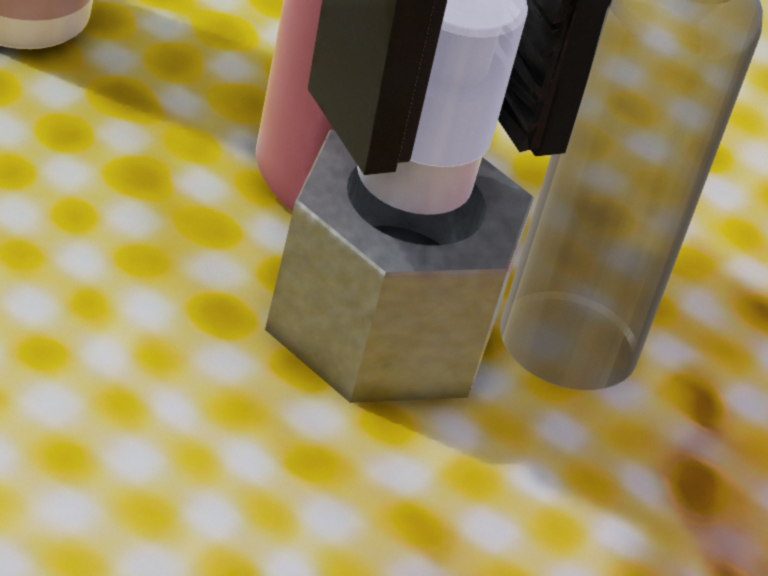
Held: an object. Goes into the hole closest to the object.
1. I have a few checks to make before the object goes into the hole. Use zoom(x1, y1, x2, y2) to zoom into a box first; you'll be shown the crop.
zoom(150, 0, 520, 370)
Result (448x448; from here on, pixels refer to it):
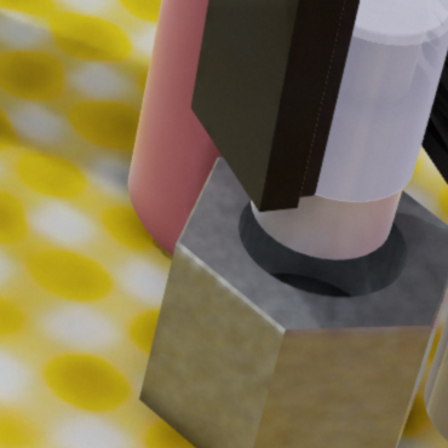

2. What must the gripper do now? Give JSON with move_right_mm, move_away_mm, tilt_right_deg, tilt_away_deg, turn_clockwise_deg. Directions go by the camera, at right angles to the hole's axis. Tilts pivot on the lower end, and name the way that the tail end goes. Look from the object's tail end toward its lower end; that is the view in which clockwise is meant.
{"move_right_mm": 1.5, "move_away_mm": -2.9, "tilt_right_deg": 0, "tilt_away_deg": 1, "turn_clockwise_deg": 0}

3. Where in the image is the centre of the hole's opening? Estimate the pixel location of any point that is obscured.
[323, 239]

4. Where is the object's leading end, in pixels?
[321, 212]

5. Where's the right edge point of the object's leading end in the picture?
[390, 231]

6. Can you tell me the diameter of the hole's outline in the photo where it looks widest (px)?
173

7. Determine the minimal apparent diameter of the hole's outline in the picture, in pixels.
107

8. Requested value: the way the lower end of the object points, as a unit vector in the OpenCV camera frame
[-0.20, 0.73, 0.66]

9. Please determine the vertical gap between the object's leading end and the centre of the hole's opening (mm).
3.0

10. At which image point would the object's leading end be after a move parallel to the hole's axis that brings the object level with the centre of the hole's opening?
[317, 226]

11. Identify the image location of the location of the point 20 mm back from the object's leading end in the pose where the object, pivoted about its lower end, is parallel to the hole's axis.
[347, 116]

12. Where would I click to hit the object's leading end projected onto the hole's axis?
[327, 225]
